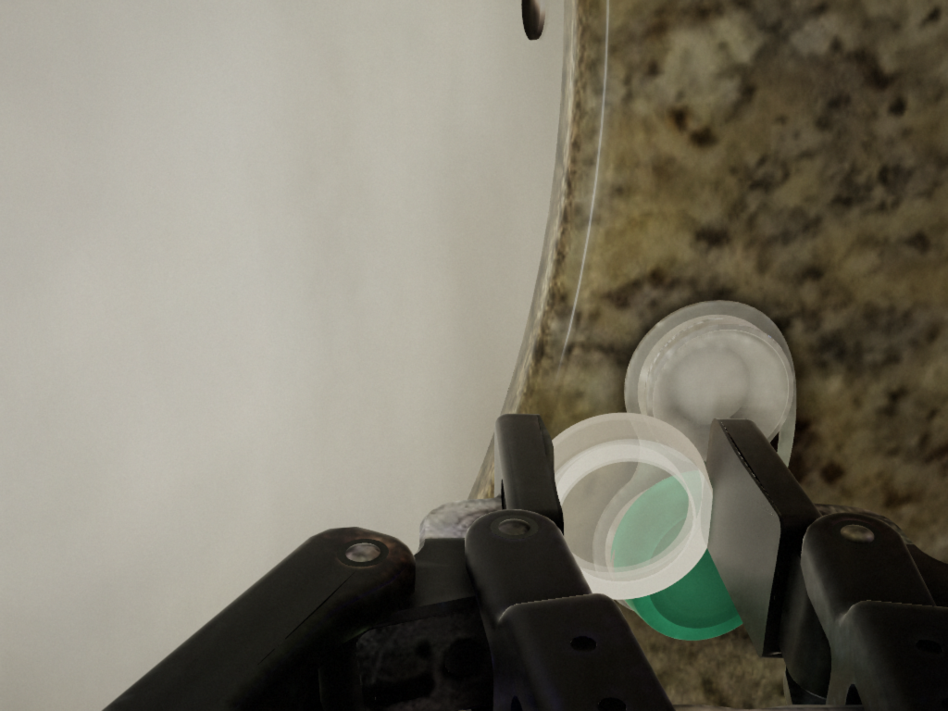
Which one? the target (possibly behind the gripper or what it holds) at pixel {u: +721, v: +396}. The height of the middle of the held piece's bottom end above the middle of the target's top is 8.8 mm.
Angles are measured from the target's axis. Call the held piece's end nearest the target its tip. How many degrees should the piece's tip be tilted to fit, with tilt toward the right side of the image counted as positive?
-5°
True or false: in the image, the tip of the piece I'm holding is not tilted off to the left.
True
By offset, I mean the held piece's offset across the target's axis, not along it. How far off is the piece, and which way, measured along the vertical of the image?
14.3 mm toward the bottom
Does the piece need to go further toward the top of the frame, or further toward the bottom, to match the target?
Further toward the top
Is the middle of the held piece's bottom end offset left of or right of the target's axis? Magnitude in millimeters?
left, 20.4 mm
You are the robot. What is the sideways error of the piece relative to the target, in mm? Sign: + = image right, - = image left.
-20.4 mm
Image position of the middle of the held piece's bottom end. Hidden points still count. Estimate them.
(616, 497)
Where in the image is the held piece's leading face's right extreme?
(708, 496)
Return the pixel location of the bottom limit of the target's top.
(715, 467)
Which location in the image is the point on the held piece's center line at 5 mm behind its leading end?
(621, 511)
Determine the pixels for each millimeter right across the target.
5.5
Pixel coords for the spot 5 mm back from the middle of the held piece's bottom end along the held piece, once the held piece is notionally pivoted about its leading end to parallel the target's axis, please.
(624, 510)
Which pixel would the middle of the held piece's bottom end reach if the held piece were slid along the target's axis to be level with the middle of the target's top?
(604, 476)
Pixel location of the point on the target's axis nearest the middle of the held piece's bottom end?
(738, 414)
